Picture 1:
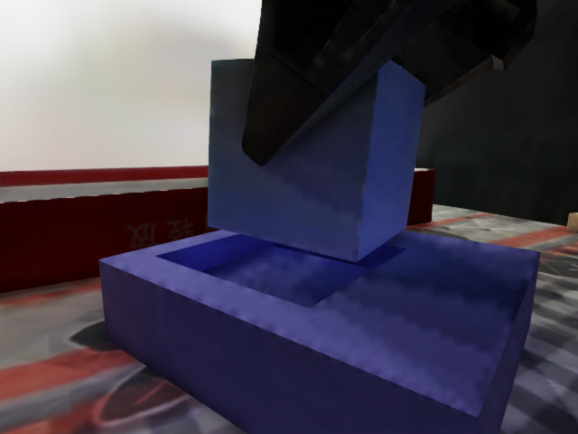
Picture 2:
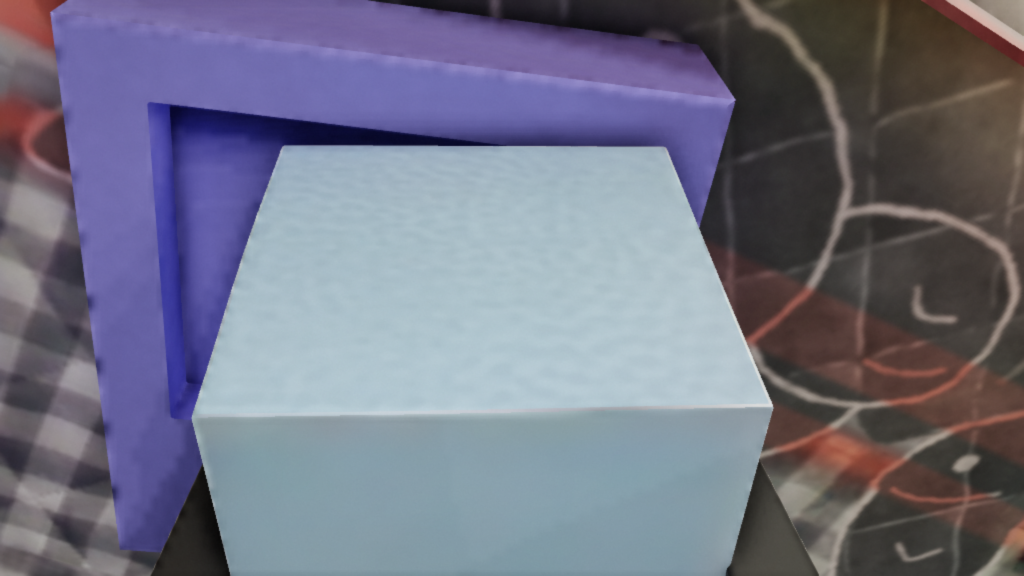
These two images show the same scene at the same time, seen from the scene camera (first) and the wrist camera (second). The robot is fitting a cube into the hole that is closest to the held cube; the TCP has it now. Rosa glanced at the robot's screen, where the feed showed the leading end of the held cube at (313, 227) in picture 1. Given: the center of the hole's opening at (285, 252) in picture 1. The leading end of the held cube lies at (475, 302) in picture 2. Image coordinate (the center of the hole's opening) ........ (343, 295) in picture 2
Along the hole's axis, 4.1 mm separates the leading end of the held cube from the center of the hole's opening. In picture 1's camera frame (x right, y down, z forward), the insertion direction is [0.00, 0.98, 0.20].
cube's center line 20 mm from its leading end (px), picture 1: (317, 178)
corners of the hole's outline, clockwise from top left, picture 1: (153, 256), (274, 224), (407, 248), (309, 308)
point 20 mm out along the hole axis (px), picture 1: (286, 196)
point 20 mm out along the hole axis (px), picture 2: (327, 363)
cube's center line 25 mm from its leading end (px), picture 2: (478, 401)
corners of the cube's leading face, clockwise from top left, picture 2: (281, 144), (667, 144), (627, 425), (319, 430)
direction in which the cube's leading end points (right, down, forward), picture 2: [-0.05, -0.58, 0.81]
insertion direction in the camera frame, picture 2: [-0.03, -0.53, 0.85]
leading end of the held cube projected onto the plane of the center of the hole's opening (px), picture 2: (475, 289)
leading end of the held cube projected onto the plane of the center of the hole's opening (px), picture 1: (313, 237)
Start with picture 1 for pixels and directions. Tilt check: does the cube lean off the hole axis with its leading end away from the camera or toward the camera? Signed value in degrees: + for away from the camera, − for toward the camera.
1
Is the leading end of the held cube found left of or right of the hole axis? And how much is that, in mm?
10 mm right
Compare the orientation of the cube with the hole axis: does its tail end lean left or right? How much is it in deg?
4 degrees right
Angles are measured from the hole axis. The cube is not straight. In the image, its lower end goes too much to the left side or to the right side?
left
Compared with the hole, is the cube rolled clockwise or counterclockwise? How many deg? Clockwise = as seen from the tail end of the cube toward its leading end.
7 degrees counterclockwise
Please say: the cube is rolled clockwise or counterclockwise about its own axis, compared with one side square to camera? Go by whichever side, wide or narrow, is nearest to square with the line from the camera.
clockwise
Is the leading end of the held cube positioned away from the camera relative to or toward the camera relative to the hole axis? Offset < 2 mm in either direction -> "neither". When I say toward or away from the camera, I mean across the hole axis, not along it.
away
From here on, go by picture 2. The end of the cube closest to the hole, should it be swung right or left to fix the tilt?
It should be swung right.
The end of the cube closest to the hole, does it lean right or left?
It leans left.
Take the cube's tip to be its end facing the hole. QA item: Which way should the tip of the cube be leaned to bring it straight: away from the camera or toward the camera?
The tip should be leaned 3° away from the camera.
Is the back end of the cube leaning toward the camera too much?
No
